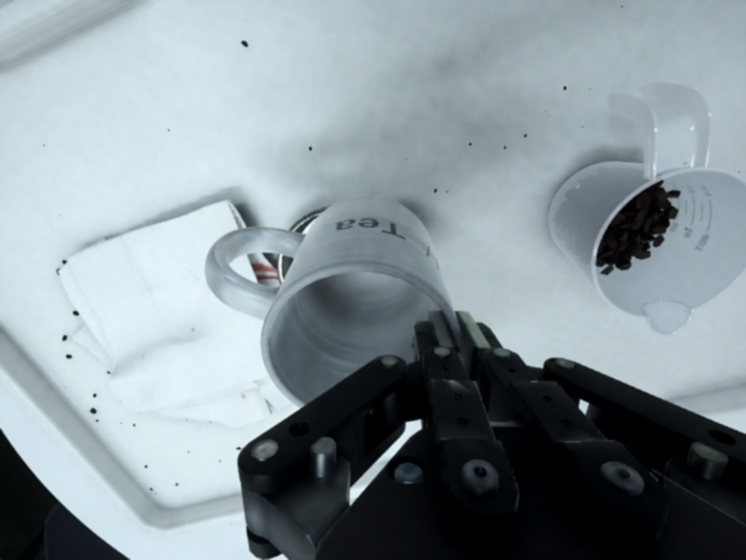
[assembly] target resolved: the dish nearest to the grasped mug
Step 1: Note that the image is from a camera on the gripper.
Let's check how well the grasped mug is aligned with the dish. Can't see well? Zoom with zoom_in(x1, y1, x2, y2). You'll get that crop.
zoom_in(210, 30, 550, 370)
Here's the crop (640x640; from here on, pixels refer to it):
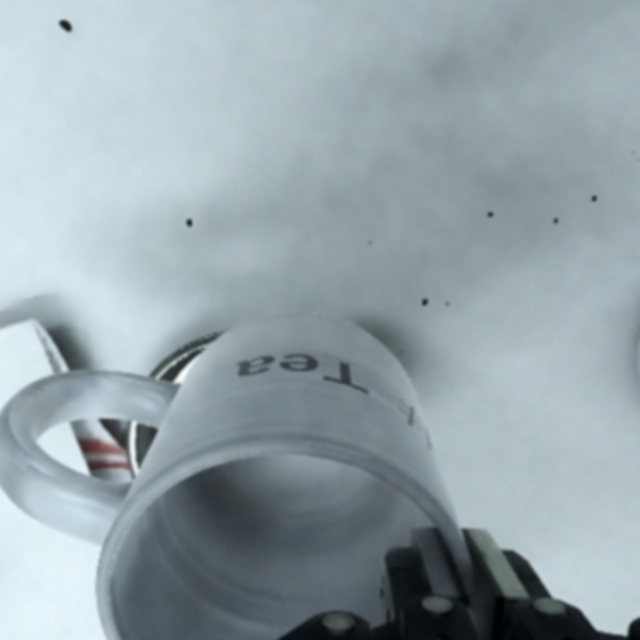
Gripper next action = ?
Tilt the grasped mug's rear end 3° toward the viewer, pivoting on its leading end. Shift the grasped mug 13 mm to the left and 24 mm away from the viewer. Then push it straight in.
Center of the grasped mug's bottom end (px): (297, 431)
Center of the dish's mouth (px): (254, 457)
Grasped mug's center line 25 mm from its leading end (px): (295, 465)
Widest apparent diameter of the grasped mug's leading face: 244 px
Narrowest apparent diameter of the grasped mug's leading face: 221 px
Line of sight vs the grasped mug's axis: 24°
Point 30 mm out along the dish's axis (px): (245, 492)
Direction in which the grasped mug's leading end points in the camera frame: [0.02, -0.46, 0.89]
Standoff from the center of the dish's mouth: 26 mm
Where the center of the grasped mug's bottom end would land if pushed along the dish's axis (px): (300, 405)
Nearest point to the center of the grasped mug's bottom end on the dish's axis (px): (246, 487)
